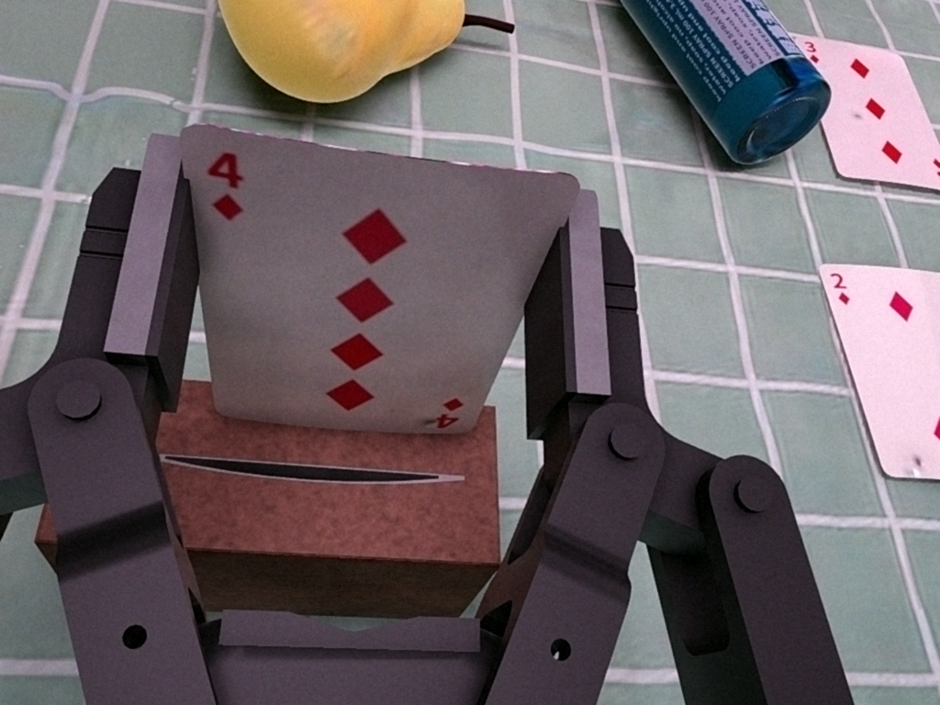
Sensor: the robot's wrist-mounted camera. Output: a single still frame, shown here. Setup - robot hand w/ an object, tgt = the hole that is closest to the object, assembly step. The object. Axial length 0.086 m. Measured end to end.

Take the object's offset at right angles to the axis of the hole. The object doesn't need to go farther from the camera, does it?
No, it doesn't.

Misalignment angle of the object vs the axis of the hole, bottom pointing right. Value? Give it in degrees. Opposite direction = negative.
1

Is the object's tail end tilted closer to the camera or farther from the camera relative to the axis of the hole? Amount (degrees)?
0°
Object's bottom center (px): [346, 426]
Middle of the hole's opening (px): [305, 472]

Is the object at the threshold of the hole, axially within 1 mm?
Yes
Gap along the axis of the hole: 0.5 mm
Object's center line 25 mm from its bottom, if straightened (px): [357, 372]
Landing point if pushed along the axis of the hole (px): [346, 427]
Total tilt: 1°
